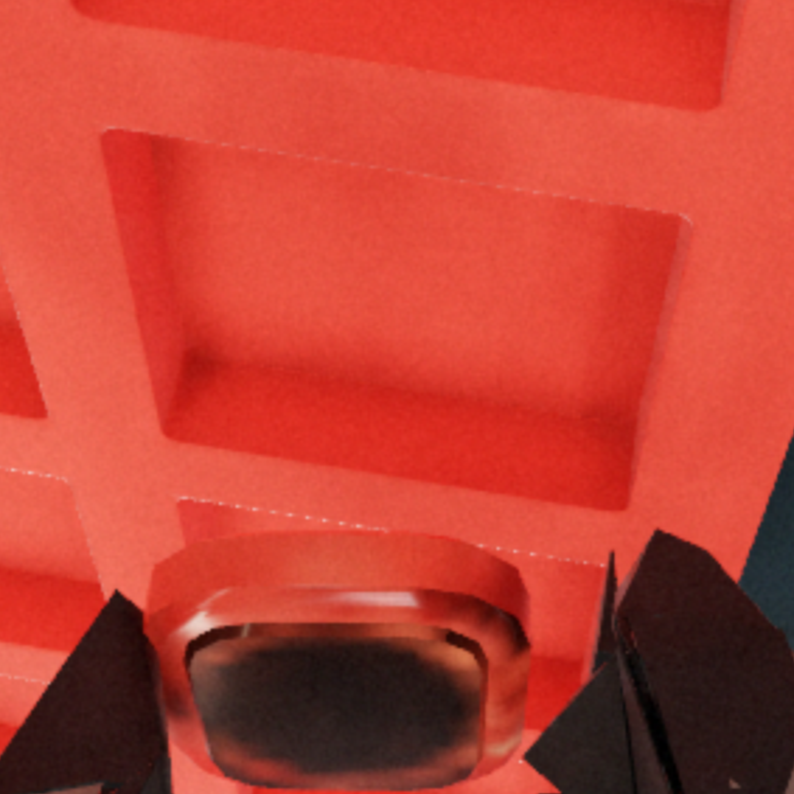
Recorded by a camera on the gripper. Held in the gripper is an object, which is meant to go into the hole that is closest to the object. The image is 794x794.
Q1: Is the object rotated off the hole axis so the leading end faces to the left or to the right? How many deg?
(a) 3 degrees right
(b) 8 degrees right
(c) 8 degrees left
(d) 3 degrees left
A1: c

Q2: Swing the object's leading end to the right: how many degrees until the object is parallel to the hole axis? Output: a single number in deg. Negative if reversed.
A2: 8

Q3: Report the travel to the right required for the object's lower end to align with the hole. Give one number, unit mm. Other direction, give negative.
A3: 0

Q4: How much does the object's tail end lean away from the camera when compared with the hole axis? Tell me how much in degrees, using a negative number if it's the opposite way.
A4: -3

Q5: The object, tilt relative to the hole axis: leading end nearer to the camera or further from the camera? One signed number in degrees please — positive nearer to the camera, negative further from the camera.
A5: -3
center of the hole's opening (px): (392, 345)
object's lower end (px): (343, 623)
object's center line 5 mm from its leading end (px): (341, 673)
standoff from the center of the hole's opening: 30 mm
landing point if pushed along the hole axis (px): (396, 350)
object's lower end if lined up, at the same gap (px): (339, 619)
